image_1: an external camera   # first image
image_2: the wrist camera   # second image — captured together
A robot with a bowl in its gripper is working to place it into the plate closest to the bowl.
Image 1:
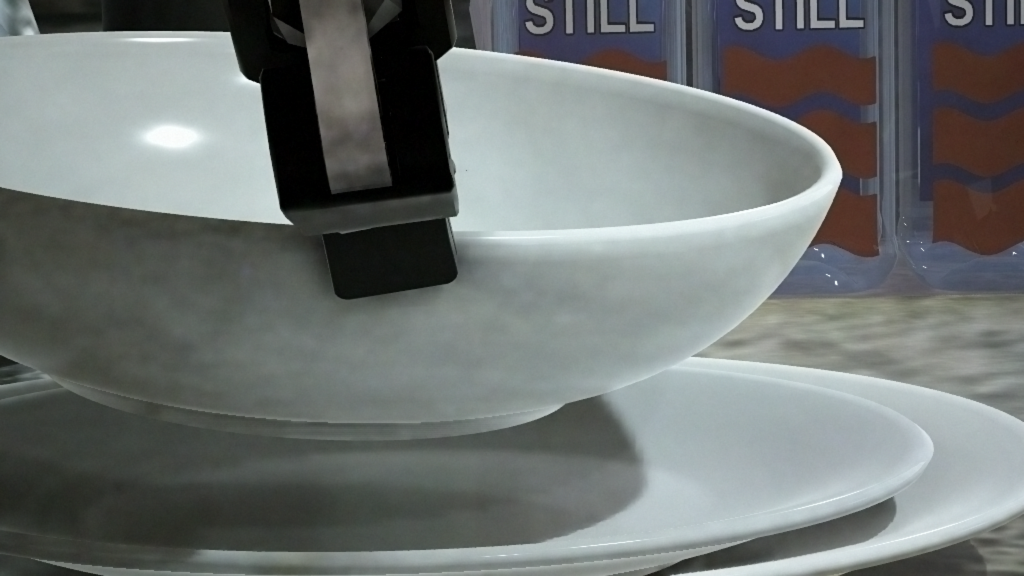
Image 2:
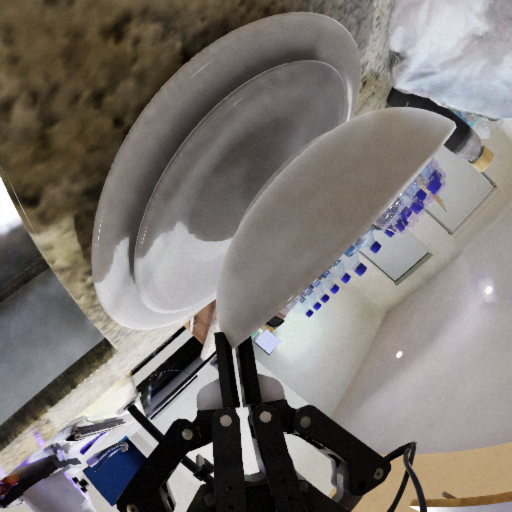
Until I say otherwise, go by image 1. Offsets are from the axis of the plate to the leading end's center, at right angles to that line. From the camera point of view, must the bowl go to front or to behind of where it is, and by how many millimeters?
To front, 15 mm
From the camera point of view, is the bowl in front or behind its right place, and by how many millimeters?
Behind, 15 mm
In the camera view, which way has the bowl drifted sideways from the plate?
To the left
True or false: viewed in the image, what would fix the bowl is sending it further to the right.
True
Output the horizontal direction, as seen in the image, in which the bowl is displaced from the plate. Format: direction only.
left
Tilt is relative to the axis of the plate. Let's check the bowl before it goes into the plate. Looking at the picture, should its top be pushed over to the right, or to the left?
Left
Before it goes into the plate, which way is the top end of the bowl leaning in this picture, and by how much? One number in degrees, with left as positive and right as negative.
-5°
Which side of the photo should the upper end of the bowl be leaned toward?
The left.
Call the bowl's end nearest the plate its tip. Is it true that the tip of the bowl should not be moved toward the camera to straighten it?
No
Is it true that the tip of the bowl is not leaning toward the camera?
Yes
